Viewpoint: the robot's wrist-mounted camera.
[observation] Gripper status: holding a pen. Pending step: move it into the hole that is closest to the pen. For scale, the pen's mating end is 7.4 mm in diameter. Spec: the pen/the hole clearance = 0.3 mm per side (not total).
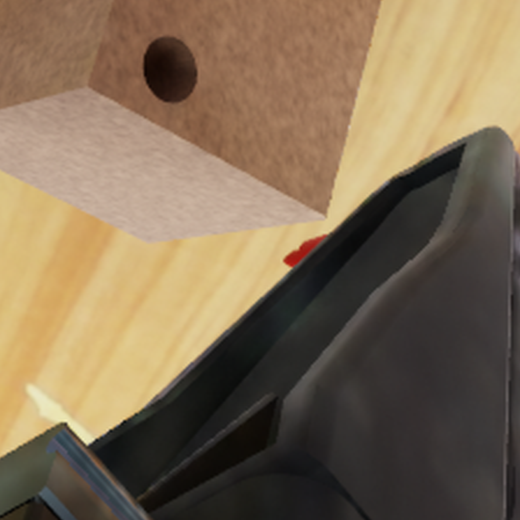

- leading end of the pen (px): (286, 260)
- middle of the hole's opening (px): (170, 69)
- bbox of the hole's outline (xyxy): [142, 35, 197, 103]
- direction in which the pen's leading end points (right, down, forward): [-0.54, 0.07, 0.84]
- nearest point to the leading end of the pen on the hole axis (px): (214, 58)
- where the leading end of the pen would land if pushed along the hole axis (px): (241, 265)
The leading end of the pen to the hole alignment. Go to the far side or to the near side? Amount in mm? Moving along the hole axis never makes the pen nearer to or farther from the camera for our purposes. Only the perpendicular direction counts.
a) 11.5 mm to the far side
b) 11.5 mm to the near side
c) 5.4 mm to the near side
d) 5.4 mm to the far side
c
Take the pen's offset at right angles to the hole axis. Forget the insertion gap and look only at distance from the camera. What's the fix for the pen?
Move it toward the camera.
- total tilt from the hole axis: 4 degrees
